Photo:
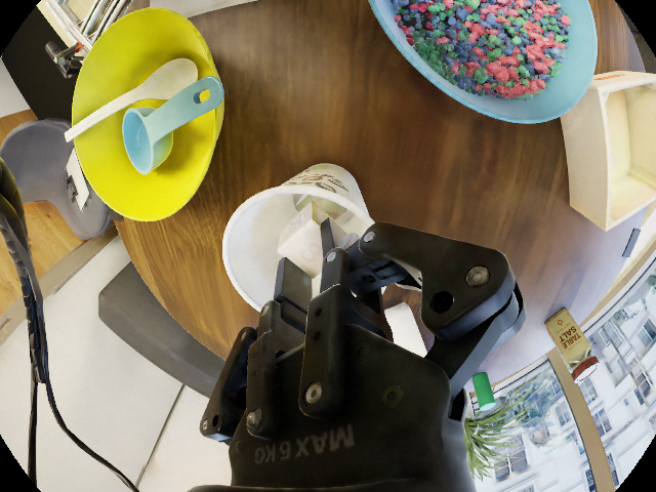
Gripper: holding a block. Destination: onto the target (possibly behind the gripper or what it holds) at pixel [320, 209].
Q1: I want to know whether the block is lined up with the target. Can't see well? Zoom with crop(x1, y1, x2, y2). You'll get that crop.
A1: crop(250, 150, 360, 260)
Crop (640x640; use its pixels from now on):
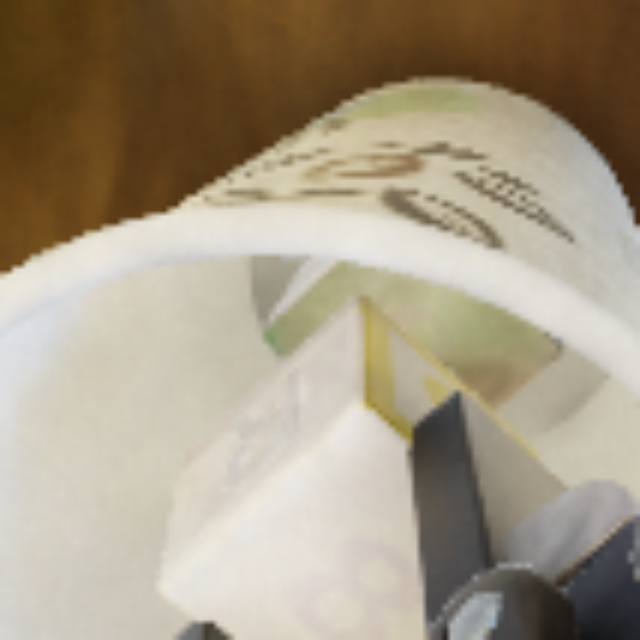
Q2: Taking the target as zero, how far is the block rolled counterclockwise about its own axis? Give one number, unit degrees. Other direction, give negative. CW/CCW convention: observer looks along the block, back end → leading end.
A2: -0.4
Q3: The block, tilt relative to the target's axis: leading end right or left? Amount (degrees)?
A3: left, 9.2°
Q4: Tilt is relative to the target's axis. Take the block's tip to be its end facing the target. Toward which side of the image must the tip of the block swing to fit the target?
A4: Right
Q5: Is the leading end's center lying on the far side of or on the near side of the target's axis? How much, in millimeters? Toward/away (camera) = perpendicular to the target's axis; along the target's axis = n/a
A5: far side, 1 mm
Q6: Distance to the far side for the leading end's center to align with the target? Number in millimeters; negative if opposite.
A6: -1
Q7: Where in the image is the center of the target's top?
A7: [410, 345]
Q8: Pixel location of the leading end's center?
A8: [360, 455]
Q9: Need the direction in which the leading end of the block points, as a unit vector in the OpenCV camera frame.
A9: [-0.06, -0.52, 0.85]
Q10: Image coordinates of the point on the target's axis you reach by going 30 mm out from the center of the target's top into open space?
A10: [378, 444]
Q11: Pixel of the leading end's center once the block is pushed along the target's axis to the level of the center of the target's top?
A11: [399, 345]
